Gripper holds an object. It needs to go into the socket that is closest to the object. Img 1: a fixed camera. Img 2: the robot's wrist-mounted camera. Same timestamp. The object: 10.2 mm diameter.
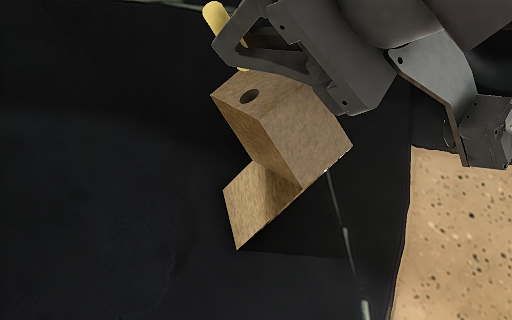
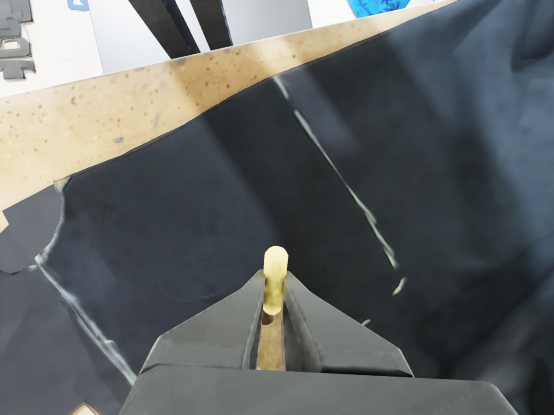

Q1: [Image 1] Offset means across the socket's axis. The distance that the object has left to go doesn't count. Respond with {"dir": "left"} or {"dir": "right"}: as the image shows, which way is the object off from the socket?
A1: {"dir": "right"}

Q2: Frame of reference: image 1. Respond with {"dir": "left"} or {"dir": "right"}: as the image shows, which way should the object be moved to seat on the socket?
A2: {"dir": "left"}

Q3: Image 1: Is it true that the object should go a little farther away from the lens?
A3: Yes

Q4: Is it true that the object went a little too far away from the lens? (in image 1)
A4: No
